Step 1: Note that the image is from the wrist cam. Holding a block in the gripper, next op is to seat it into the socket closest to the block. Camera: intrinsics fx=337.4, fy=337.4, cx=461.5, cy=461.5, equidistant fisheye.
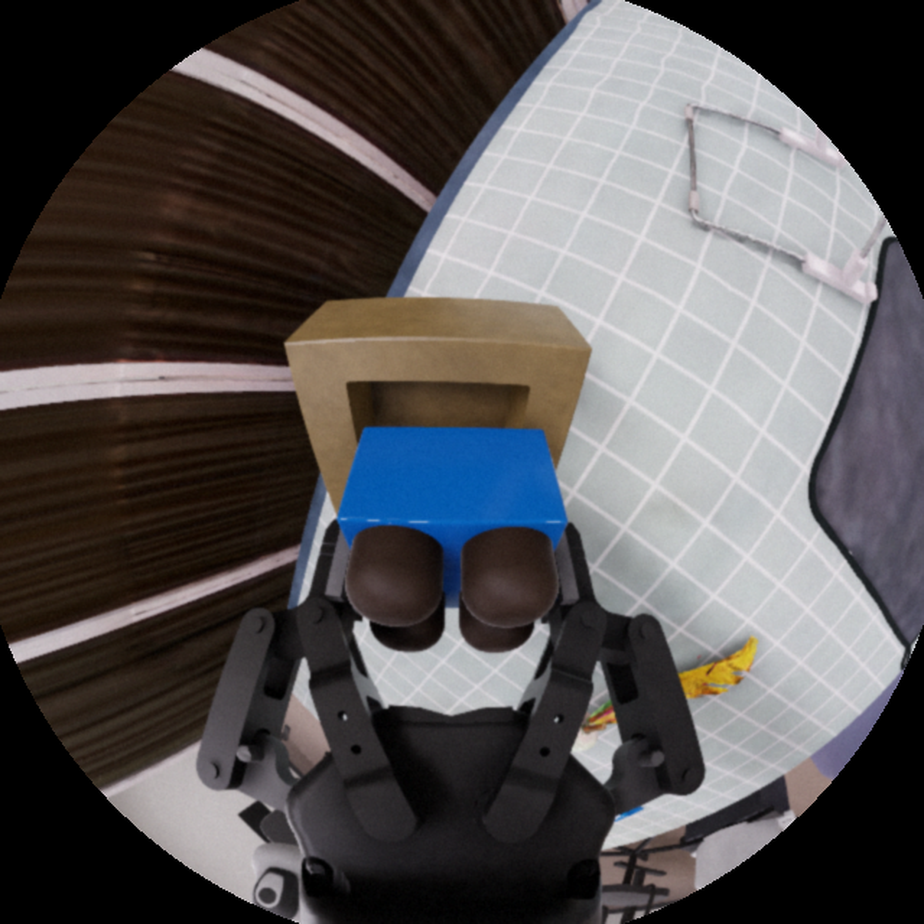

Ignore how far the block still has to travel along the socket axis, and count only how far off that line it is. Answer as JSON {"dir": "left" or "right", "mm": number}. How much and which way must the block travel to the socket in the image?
{"dir": "left", "mm": 6.6}

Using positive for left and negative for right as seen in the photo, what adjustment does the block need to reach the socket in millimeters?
+6.6 mm

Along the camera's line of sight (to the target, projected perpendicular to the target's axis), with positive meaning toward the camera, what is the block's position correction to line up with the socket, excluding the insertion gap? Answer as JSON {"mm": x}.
{"mm": 11.1}
